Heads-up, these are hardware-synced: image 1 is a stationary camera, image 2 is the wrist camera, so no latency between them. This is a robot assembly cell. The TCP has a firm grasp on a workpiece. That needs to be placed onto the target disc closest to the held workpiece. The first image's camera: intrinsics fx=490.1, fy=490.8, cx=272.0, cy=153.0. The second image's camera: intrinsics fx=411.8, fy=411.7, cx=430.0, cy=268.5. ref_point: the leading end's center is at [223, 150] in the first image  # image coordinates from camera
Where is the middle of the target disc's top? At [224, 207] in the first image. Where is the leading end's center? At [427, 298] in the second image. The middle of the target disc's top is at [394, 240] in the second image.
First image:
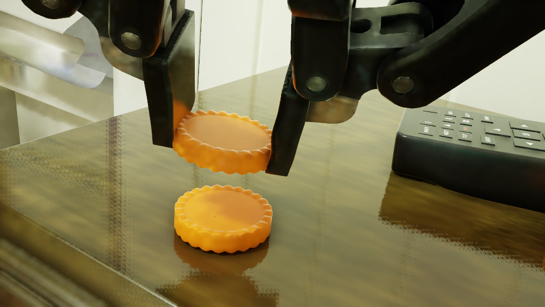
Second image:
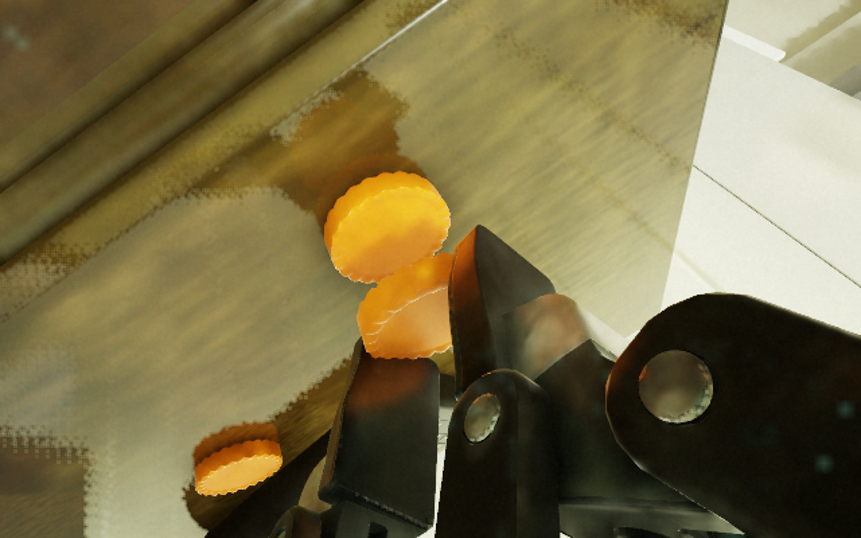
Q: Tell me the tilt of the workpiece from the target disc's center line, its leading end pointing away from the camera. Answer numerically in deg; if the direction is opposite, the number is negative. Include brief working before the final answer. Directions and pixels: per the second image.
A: If it were straight, the workpiece would be seen about 58° from end-on
It's seen about 62° from end-on
Its rear end leans 62 - 58 = 4° away from the camera, so its leading end points towards the camera
Answer: -4

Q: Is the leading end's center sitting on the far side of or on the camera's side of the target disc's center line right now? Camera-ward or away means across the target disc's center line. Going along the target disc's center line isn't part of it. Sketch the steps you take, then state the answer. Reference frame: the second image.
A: The second image: leading end at [427, 298], target disc at [394, 240]
The first image: leading end at [223, 150], target disc at [224, 207]
Let g be the gap along the axis, d the offset away from the second image's camera, and s the offset to the right in the second image
s ≈ 0.5 mm
In the second image it looks 14.5 mm out along the axis: 0.75 g + 0.66 d = 14.5
In the first image it looks -1.4 mm across the axis (right is positive): 0.69 d - 0.72 s = -1.4
Solving: g = 20.7 mm, d = -1.5 mm
Answer: camera's side

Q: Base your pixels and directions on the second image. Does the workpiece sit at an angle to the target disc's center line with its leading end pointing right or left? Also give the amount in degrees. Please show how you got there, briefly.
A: Leading end at [427, 298]
10 mm back along its center line: [444, 337]
If it were straight, that would be at [447, 334]
The difference has a component of 4.1 px left
At about 4.88 px/mm, that's 4.1 / 4.88 = 0.8 mm
Its rear end leans asin(0.8 / 10) = 5° that way, so its leading end points right
Answer: 5° right
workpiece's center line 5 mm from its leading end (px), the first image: [226, 135]
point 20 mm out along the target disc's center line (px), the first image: [228, 151]
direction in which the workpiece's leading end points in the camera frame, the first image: [-0.21, 0.89, 0.40]
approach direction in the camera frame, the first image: [-0.10, 0.91, 0.40]
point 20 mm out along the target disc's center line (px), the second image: [426, 300]
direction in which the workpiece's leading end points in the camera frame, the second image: [-0.35, -0.77, 0.53]
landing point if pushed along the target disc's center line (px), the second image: [393, 236]
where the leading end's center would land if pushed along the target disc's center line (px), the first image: [219, 208]
